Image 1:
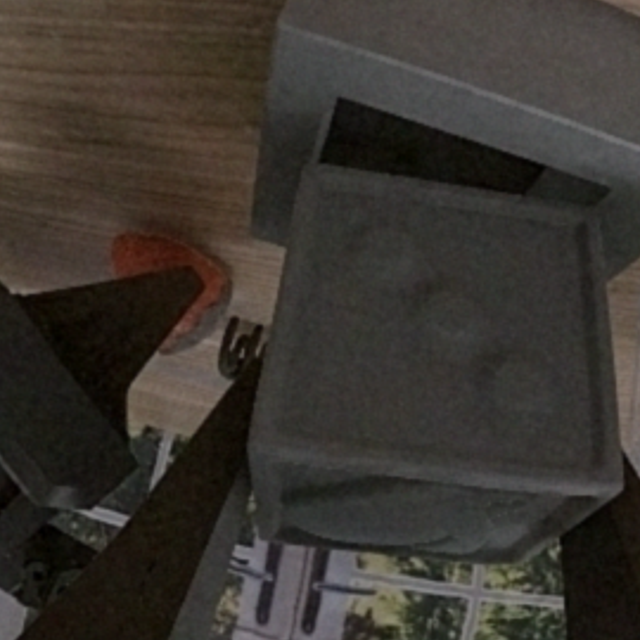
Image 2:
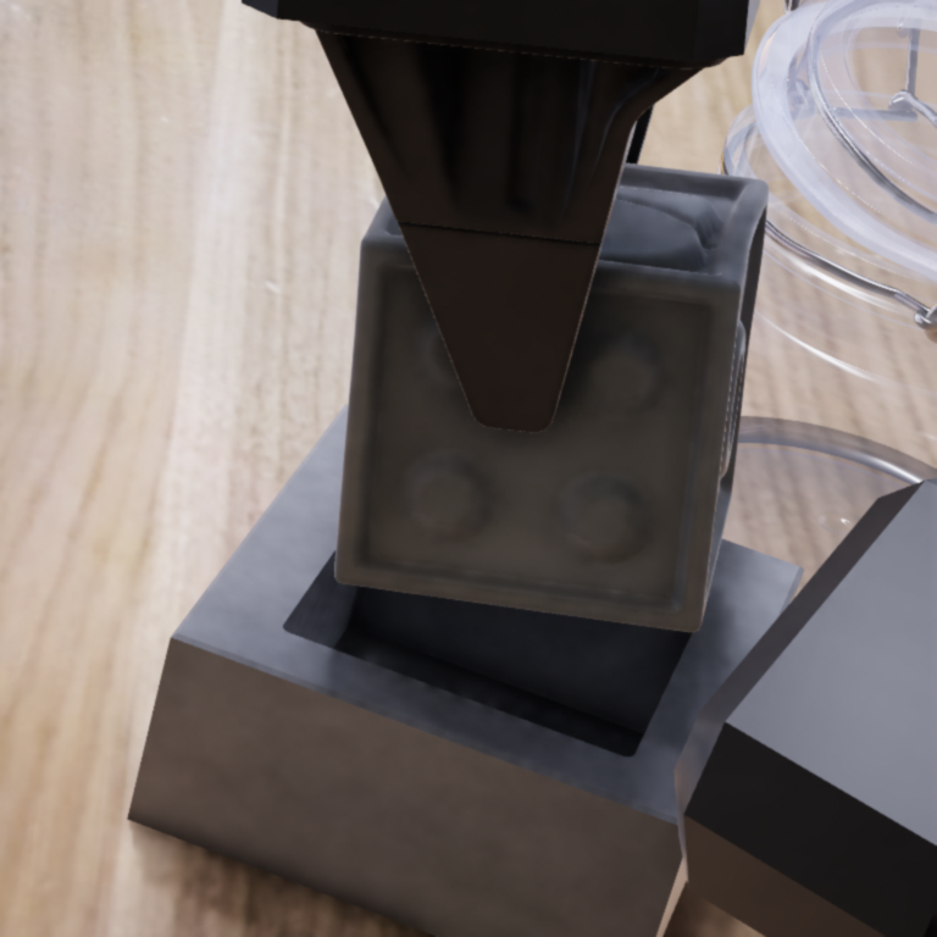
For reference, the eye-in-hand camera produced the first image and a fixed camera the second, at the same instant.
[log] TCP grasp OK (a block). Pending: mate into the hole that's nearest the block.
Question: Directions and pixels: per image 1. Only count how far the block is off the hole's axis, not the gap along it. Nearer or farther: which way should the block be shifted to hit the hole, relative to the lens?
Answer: Nearer
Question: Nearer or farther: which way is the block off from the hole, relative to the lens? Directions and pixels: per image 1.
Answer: Farther
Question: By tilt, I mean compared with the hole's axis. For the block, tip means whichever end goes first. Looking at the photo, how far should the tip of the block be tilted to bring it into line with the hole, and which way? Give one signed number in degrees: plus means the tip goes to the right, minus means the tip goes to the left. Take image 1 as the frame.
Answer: 7°
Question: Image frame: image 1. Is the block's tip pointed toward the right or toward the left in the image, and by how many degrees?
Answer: Toward the left, 7°
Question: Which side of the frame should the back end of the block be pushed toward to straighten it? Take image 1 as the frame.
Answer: Left
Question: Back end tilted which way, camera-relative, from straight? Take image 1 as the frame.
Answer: Toward the camera.
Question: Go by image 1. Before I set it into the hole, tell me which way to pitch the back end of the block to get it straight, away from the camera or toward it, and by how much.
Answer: Away from the camera by 10°
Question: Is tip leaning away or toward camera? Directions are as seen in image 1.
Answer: away
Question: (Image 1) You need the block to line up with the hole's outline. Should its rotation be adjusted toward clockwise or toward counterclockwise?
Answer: It should be adjusted toward clockwise.
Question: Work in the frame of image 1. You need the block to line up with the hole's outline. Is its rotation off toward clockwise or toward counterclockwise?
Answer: It's off toward counterclockwise.
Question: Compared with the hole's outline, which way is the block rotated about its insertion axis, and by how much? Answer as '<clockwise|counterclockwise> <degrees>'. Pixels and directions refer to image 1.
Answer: counterclockwise 6
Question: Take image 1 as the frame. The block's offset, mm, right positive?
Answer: 1.4 mm
